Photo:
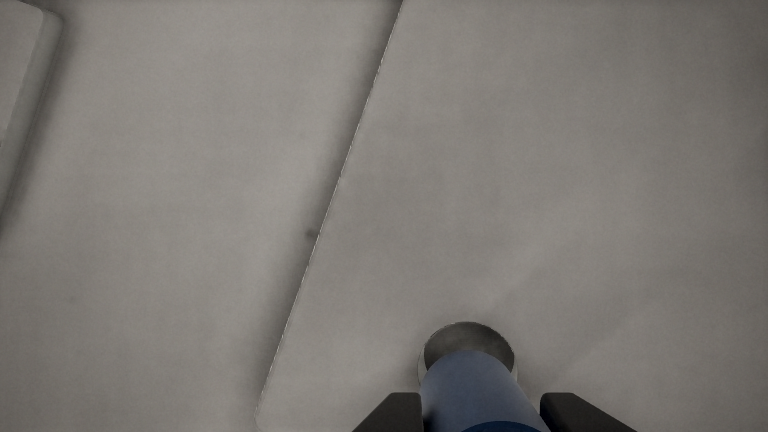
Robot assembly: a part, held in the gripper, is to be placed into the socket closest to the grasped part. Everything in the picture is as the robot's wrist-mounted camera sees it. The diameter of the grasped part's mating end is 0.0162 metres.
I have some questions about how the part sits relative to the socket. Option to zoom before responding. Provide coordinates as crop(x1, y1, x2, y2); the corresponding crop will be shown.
crop(390, 232, 590, 432)
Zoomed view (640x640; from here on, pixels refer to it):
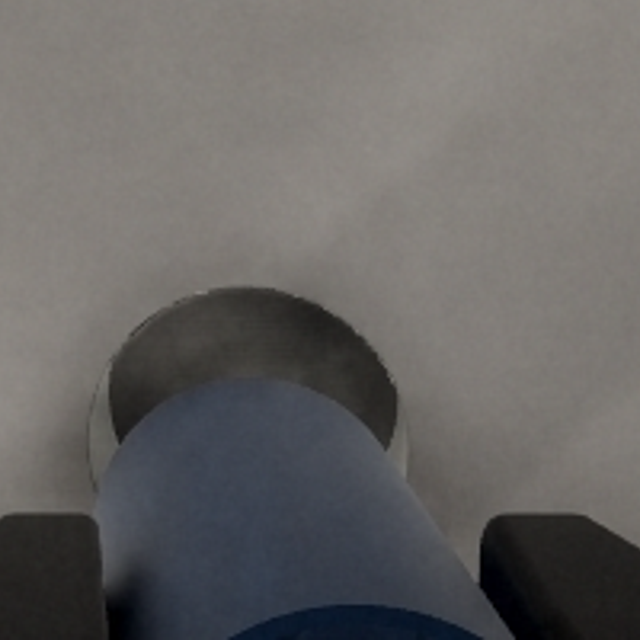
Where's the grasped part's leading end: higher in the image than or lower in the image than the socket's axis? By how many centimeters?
0.3 cm lower
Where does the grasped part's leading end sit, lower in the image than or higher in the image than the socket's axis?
lower
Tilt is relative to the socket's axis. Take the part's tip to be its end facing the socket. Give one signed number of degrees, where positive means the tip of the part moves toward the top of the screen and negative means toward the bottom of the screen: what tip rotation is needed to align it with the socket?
3
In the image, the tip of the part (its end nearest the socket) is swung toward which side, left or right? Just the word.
left
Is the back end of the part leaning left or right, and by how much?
Right, 5°
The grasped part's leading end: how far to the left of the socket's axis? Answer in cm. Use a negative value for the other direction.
0.0
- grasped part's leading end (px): [250, 533]
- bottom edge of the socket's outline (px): [246, 605]
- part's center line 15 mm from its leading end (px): [273, 600]
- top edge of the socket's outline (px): [247, 287]
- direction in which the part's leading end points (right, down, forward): [0.04, 0.03, 1.00]
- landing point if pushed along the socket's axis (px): [252, 510]
